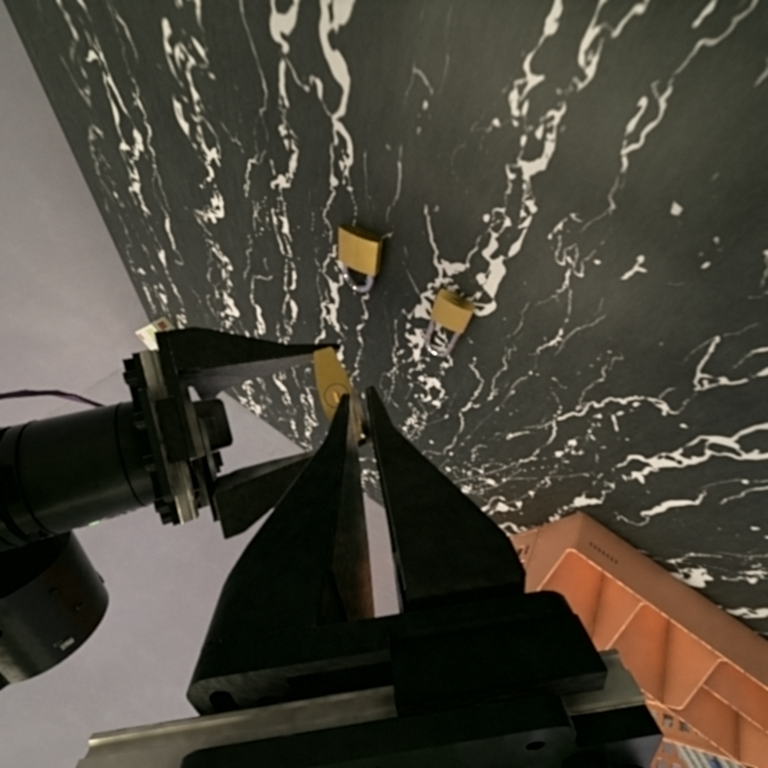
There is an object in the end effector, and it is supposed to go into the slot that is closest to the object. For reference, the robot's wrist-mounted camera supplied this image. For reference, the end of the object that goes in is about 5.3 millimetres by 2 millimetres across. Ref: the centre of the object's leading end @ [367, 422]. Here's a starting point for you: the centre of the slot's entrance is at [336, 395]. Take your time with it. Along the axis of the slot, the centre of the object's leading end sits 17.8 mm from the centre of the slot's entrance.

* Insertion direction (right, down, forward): [-0.05, 0.08, 1.00]
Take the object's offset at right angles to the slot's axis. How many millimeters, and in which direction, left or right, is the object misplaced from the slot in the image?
14.7 mm, right
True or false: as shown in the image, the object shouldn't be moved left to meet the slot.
False
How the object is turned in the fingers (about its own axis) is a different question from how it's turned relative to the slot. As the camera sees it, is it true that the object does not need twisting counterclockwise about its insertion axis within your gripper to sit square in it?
Yes
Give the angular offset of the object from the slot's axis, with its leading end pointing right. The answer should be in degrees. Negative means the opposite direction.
3
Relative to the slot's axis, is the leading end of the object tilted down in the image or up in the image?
Down
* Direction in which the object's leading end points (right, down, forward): [0.01, 0.16, 0.99]
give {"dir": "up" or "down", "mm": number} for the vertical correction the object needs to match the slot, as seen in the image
{"dir": "up", "mm": 12.4}
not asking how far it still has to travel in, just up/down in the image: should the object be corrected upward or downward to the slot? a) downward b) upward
b
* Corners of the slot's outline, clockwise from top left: [332, 390], [337, 388], [341, 401], [336, 402]
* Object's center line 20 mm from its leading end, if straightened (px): [367, 423]
